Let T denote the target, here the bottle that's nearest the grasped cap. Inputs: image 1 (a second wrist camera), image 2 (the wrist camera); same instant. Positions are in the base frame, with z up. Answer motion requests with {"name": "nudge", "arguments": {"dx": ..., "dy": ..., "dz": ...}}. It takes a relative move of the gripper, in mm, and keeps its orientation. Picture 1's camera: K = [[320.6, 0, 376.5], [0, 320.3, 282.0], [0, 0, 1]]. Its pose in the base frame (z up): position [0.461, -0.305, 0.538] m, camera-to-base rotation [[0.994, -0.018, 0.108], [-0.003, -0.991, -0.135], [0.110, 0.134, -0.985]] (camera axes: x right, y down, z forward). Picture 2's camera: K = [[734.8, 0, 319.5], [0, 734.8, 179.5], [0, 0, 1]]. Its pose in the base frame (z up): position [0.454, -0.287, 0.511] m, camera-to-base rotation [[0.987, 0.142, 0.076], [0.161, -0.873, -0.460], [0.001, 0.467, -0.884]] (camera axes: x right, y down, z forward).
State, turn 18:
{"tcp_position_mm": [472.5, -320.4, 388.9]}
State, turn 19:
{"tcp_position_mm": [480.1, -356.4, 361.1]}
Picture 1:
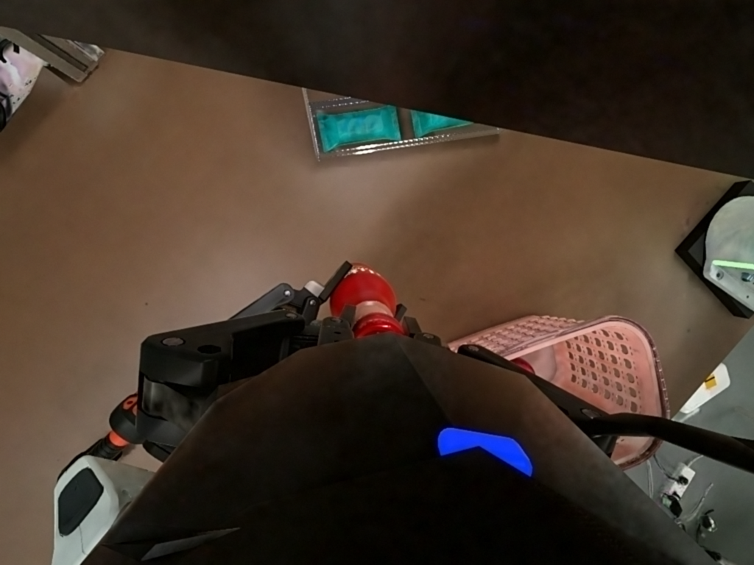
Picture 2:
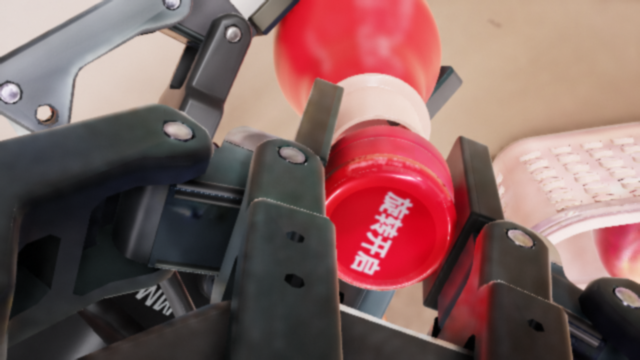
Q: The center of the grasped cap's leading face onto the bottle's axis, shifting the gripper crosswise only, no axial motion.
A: {"name": "nudge", "arguments": {"dx": -0.8, "dy": 0.3, "dz": 0.0}}

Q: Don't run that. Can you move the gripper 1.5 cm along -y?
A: {"name": "nudge", "arguments": {"dx": 0.0, "dy": -15.0, "dz": 0.0}}
